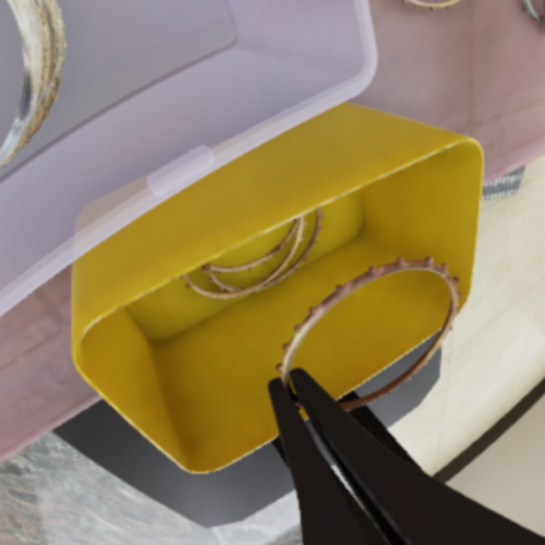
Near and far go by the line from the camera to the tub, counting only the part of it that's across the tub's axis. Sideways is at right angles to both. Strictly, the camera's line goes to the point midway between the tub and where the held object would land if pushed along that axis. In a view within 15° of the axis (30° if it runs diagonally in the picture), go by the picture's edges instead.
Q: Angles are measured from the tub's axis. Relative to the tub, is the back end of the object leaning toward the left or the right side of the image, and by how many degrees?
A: Toward the left side, 6 degrees

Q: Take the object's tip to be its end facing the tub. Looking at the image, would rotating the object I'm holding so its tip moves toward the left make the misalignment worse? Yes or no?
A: No

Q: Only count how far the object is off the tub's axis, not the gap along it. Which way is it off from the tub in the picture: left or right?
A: Right

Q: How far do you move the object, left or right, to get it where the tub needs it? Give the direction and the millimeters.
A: 6 mm left
